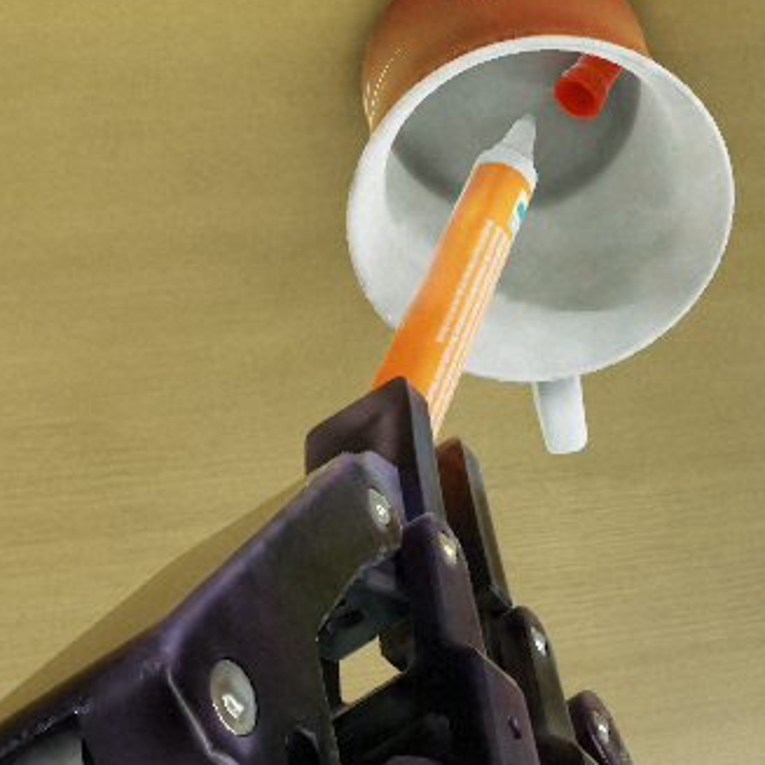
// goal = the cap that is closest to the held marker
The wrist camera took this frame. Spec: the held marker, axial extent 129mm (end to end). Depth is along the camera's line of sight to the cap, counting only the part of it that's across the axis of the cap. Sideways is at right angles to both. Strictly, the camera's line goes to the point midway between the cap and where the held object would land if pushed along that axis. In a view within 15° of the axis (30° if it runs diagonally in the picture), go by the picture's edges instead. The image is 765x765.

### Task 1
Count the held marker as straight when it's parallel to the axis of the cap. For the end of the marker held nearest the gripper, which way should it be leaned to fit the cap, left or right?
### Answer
left
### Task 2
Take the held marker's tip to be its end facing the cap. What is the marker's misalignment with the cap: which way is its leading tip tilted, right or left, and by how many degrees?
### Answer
Left, 9 degrees
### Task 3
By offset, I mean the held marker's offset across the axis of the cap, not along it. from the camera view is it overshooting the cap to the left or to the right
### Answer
to the left
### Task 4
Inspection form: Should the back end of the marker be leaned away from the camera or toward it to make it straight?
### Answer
The back end should be leaned 12° away from the camera.
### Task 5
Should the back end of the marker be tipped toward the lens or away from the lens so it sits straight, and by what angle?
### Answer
Away from the lens, 12°
